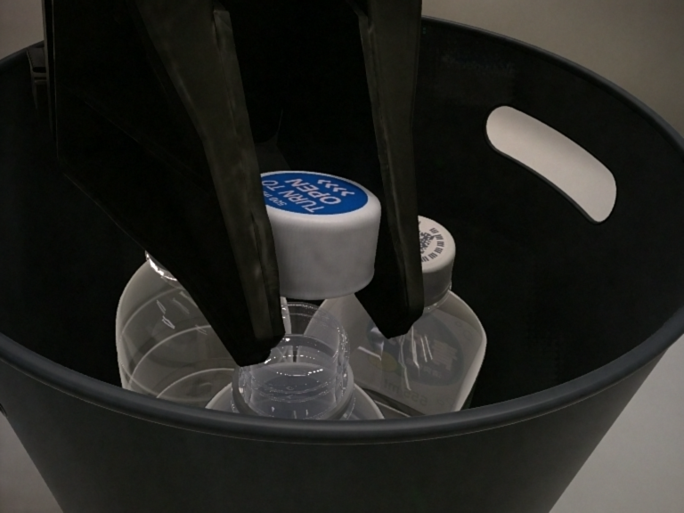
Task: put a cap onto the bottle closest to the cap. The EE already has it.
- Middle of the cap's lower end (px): (302, 264)
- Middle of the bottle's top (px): (294, 335)
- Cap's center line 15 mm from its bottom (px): (308, 198)
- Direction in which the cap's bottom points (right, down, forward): [-0.11, 0.90, 0.43]
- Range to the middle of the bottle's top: 15.2 cm
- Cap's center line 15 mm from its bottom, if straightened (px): (304, 206)
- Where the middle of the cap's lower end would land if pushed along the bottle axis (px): (299, 342)
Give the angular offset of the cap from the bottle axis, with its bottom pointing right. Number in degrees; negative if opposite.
-3
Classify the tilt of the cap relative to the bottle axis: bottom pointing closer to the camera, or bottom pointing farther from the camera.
Closer
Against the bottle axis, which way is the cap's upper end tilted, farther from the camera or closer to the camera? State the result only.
Farther
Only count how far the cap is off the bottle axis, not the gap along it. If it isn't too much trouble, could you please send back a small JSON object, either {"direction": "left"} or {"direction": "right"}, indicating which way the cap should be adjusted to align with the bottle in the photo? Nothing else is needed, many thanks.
{"direction": "left"}
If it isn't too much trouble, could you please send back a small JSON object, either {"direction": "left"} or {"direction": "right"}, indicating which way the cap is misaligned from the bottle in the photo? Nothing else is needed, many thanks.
{"direction": "right"}
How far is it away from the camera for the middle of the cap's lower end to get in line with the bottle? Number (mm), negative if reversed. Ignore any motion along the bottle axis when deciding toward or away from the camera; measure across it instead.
2
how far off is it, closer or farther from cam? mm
closer, 2 mm
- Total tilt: 14°
